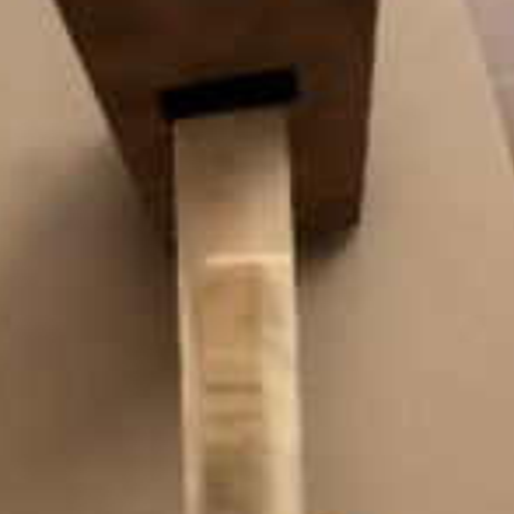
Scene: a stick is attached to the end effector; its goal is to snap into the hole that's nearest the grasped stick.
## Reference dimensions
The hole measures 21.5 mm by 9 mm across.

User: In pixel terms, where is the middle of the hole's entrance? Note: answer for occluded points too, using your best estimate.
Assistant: (228, 95)
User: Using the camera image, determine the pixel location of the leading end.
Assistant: (232, 114)
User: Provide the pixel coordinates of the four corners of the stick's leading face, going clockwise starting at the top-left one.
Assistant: (177, 110), (285, 103), (285, 118), (180, 125)
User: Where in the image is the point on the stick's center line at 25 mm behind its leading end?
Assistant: (240, 267)
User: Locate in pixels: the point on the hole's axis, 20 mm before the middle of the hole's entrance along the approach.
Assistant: (247, 211)
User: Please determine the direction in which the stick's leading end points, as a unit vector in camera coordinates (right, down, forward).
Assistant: [-0.05, -0.94, 0.33]
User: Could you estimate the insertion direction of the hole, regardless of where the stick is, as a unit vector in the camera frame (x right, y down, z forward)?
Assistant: [-0.13, -0.93, 0.35]
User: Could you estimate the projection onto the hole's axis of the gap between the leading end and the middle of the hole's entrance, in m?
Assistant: 0.0023 m
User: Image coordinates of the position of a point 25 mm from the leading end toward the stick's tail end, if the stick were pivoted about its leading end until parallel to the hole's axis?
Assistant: (256, 264)
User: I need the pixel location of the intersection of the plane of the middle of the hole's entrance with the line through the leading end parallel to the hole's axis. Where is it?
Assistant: (230, 102)
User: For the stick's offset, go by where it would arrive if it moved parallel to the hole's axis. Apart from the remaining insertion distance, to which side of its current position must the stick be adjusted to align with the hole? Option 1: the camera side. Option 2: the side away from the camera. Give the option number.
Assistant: 1
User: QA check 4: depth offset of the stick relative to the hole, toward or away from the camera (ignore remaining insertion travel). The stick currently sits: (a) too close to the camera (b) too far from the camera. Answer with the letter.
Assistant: b
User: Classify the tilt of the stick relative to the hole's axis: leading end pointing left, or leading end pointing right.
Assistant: right
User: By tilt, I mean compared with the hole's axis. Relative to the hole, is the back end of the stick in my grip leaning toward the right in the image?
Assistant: No
